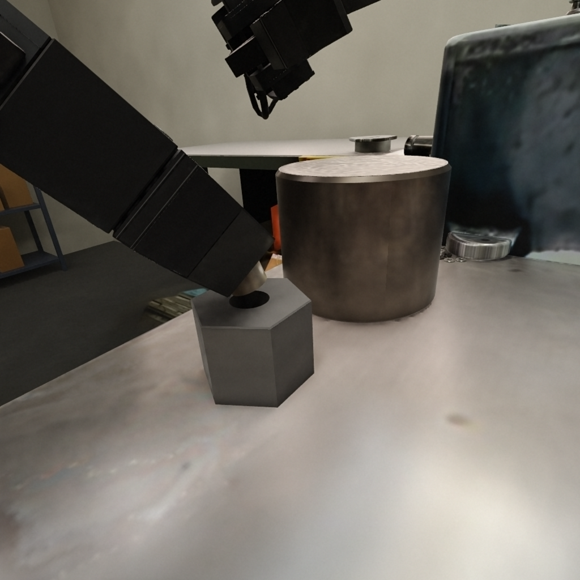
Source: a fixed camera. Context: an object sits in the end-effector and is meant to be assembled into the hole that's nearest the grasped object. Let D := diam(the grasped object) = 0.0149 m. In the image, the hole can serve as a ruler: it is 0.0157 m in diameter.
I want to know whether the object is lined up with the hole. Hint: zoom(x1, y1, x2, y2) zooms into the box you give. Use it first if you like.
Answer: zoom(190, 230, 290, 330)
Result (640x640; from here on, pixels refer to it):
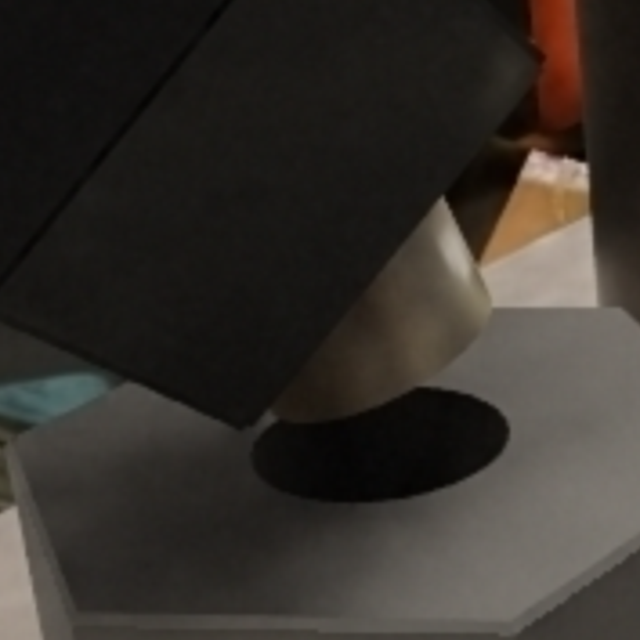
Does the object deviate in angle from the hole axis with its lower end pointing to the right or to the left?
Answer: right
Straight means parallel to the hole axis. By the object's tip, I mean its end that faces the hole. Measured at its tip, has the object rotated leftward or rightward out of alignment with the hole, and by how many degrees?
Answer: Rightward, 19°
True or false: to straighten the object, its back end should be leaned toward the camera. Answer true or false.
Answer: false
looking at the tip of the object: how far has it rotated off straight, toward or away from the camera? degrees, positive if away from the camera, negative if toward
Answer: +2°
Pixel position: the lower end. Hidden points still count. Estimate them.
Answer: (377, 347)
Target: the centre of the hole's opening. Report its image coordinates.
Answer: (380, 441)
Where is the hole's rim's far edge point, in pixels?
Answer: (374, 388)
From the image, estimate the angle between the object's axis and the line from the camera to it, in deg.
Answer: 66°
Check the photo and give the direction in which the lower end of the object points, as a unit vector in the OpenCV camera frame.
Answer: [0.37, 0.81, 0.46]
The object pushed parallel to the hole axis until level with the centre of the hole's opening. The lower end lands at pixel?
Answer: (388, 439)
